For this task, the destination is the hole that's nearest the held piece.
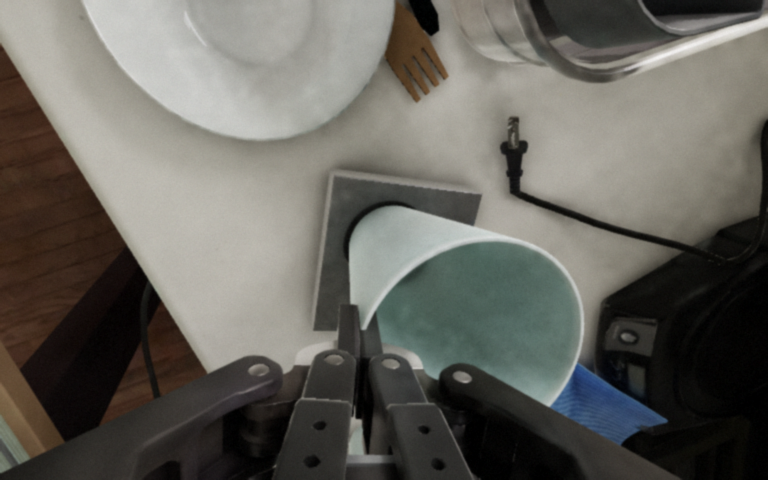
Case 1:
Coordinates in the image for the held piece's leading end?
x=390, y=246

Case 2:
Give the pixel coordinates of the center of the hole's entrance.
x=387, y=244

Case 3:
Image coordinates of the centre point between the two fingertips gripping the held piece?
x=355, y=328

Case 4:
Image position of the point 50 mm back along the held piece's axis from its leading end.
x=412, y=274

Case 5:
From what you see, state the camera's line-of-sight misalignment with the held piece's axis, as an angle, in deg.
23°

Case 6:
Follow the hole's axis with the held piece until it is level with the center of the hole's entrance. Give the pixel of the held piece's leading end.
x=389, y=244

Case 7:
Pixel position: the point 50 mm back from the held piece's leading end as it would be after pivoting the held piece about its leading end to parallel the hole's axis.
x=413, y=281

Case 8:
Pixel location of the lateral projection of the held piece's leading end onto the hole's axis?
x=389, y=246

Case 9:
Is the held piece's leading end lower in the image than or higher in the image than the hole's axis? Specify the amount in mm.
Lower, 0.3 mm

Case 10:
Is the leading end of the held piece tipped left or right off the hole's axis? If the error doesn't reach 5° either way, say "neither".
neither

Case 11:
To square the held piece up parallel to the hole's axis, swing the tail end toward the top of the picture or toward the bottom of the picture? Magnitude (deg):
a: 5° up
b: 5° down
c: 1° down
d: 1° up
b

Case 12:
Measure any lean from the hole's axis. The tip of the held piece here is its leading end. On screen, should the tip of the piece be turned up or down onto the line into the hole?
up
